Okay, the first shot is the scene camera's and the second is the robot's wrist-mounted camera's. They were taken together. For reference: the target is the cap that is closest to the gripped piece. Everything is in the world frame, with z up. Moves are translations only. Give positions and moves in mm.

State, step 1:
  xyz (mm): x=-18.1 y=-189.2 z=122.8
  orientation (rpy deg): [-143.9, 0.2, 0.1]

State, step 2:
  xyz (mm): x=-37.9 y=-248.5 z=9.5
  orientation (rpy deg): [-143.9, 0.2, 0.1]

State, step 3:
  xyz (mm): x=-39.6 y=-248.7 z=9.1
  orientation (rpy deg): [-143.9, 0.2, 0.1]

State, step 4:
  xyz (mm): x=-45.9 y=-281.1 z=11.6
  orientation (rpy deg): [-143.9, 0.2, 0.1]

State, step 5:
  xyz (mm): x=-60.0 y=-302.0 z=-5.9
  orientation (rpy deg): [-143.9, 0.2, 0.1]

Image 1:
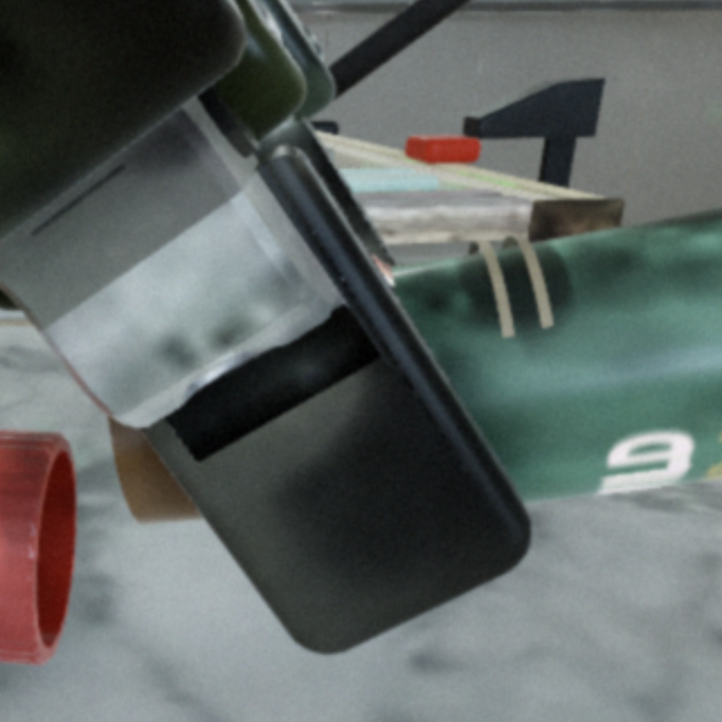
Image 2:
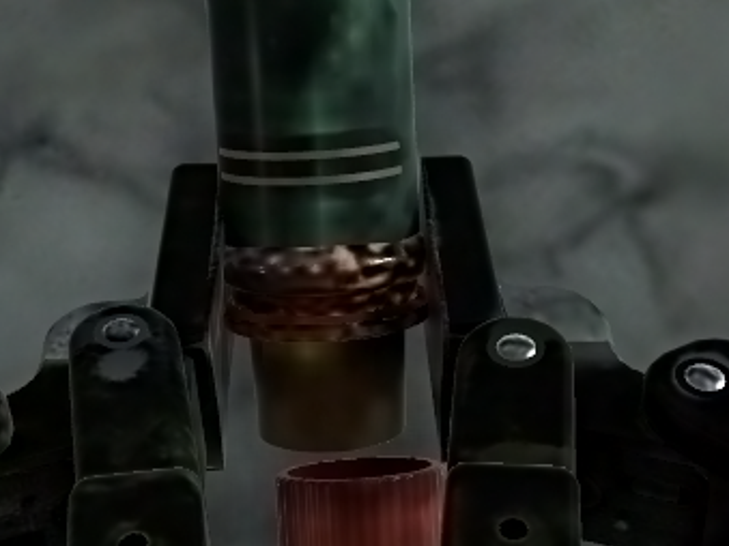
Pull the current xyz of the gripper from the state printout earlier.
x=-60.0 y=-302.0 z=-5.9
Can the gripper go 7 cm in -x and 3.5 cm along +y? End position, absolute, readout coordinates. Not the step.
x=-130.0 y=-267.0 z=-5.9
